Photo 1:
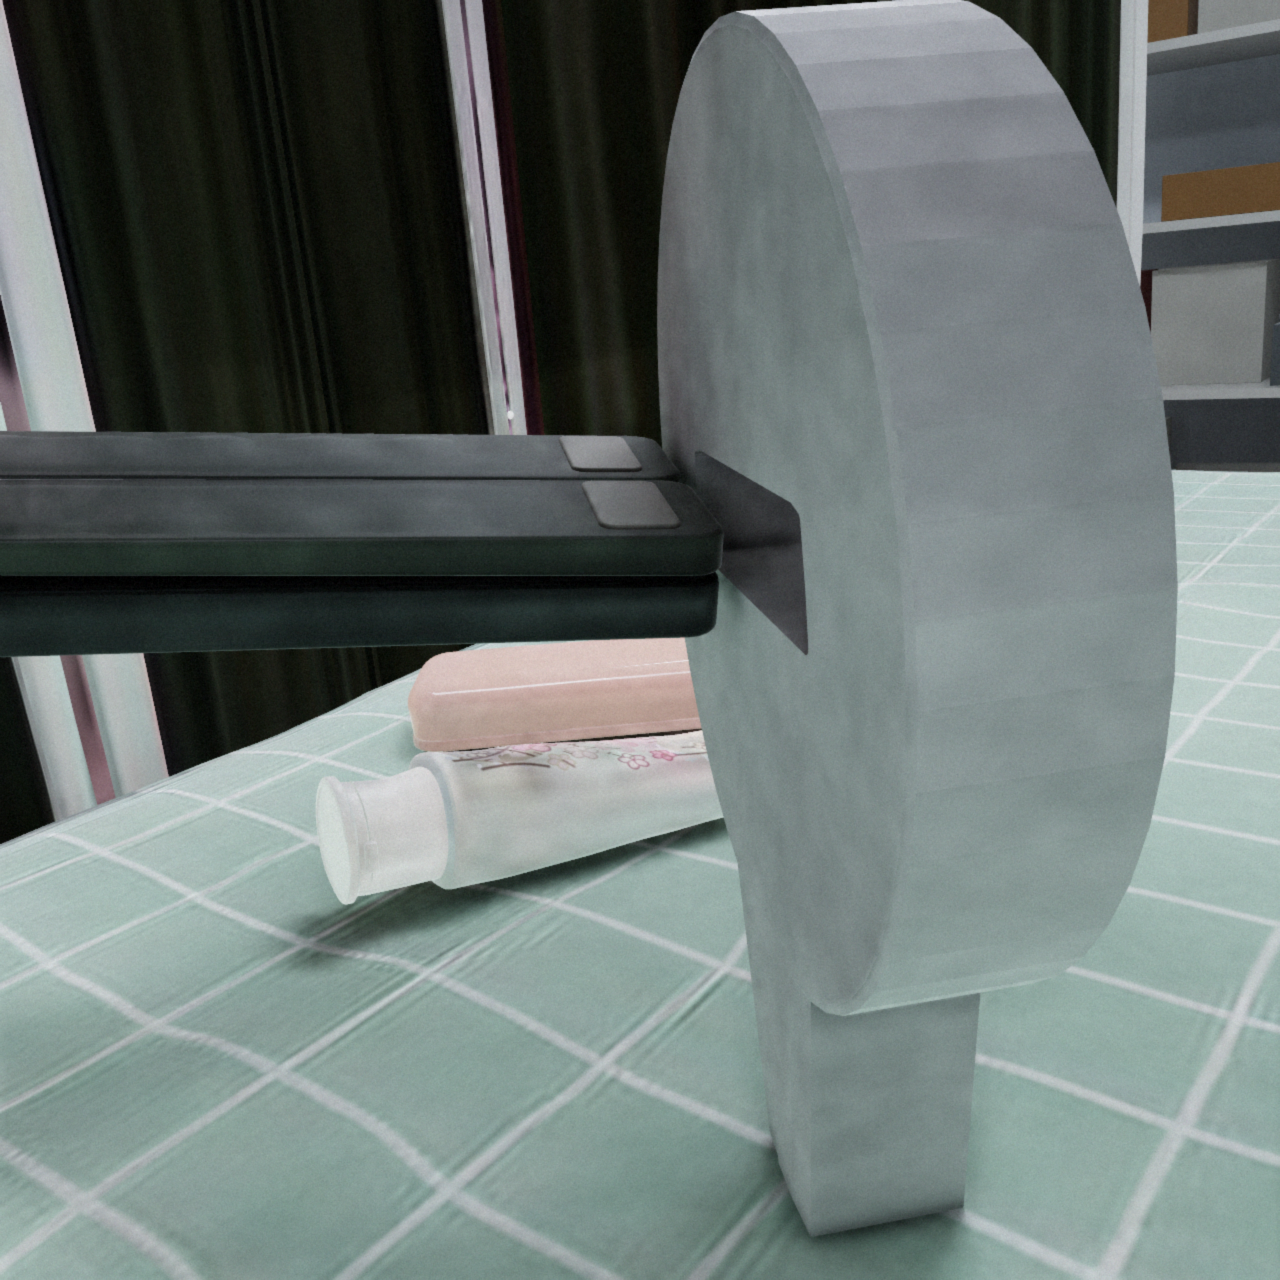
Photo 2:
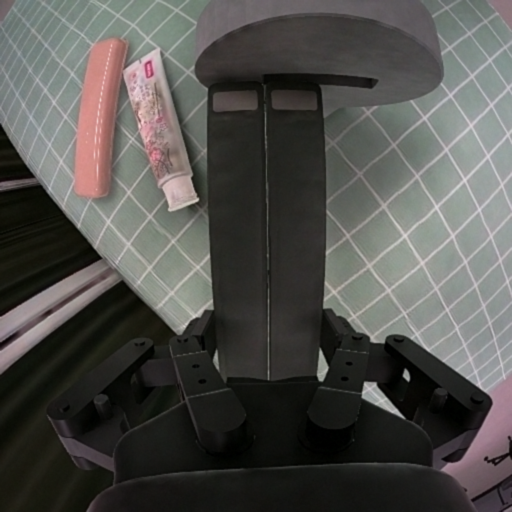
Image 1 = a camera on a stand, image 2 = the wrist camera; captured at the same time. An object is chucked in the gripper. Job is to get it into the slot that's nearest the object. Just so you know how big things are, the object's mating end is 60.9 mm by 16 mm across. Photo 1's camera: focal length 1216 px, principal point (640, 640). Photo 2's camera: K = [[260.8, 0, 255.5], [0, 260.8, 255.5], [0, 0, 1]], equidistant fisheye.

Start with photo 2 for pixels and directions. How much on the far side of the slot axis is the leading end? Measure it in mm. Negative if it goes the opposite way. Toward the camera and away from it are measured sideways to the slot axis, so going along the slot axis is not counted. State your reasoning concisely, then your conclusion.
Photo 2: leading end at (264, 85), slot at (319, 79)
Photo 1: leading end at (684, 524), slot at (741, 535)
Let g be the gap along the axis, d the offset away from photo 2's camera, and s the offset to the right in photo 2
s ≈ -29.9 mm
In photo 2 it looks 2.6 mm out along the axis: 0.94 g + 0.35 d + 0.04 s = 2.6
In photo 1 it looks -2.9 mm across the axis (down is positive): 0.98 d + 0.21 s = -2.9
Solving: g = 2.8 mm, d = 3.4 mm
=> 3.4

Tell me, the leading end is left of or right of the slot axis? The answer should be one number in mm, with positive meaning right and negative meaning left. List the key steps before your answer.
Leading end at (264, 85), slot at (319, 79)
Gap along the axis ≈ 2.6 mm
Pushed straight in, it lands at (264, 81)
Its miss has a component of 55.7 px left
Scale that way ≈ 1.87 px/mm
Offset = 55.7 / 1.87 = 29.8 mm
=> -29.8

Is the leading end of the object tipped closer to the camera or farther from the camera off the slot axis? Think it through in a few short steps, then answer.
If it were straight, the object would be seen about 71° from end-on
It's seen about 64° from end-on
Its rear end leans 71 - 64 = 7° closer to the camera, so its leading end points farther from the camera
=> farther

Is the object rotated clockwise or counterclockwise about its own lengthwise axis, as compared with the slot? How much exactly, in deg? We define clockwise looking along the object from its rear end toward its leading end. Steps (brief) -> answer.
Across its leading end, its midline runs from (212, 88) to (316, 87)
Matched to the slot, that would run from (213, 91) to (317, 84)
So it's rolled about 8° clockwise
=> clockwise, 8°

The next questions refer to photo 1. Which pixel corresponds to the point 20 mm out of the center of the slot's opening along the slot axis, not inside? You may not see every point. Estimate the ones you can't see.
(598, 552)

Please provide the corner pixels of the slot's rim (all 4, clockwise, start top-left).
(693, 446), (800, 508), (808, 658), (701, 553)

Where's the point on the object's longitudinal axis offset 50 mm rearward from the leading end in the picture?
(369, 525)

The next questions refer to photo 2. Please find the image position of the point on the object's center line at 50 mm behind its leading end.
(266, 172)

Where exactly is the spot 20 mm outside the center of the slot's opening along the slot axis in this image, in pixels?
(321, 113)

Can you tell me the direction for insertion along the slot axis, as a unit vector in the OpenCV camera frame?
[-0.01, -0.95, -0.31]

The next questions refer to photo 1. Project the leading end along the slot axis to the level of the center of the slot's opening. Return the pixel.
(700, 522)
